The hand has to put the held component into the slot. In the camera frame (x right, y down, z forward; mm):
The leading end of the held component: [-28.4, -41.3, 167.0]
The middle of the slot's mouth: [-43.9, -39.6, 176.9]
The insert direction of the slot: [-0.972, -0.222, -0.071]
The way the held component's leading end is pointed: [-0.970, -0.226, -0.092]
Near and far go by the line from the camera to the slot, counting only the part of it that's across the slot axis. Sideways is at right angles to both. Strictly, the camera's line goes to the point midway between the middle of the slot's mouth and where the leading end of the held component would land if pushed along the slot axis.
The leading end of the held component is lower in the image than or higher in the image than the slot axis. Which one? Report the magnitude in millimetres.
higher, 7 mm

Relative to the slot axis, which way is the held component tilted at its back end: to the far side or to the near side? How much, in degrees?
far side, 1°

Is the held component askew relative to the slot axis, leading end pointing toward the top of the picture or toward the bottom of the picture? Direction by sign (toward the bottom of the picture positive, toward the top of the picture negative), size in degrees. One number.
0

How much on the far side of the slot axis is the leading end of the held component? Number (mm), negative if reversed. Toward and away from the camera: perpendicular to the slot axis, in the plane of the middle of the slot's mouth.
-10
